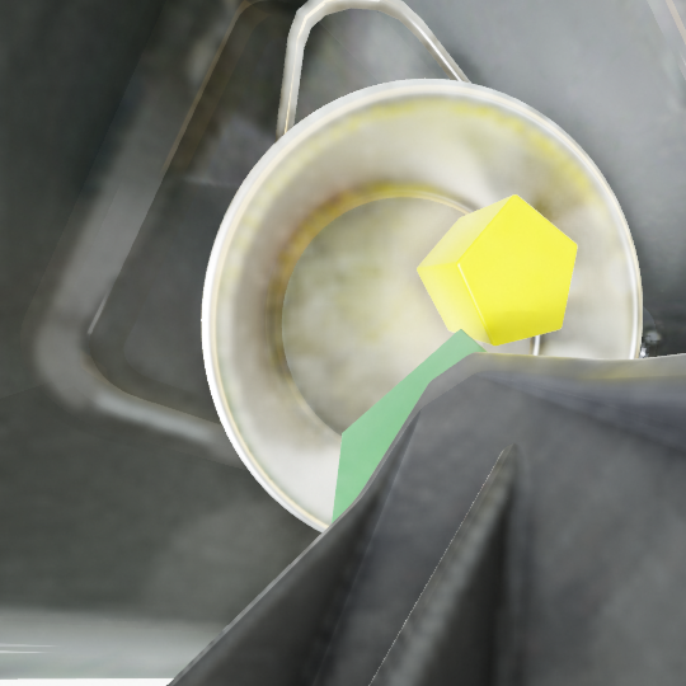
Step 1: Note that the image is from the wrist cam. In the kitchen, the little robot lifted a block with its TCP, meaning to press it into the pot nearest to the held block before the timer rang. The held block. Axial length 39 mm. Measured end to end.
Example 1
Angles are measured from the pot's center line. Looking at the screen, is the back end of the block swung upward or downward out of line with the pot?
downward

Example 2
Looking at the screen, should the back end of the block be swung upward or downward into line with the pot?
upward

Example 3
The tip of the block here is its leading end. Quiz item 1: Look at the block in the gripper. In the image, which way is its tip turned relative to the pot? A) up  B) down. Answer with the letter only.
A

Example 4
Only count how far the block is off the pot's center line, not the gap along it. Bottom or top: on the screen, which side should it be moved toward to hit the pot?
top

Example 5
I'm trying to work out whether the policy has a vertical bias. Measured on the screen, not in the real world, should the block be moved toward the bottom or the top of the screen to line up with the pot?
Top

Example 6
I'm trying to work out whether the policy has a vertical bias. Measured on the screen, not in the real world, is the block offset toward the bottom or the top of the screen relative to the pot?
Bottom

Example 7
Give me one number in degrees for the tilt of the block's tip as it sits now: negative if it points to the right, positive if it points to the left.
-8°

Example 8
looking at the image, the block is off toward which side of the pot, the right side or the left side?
the left side
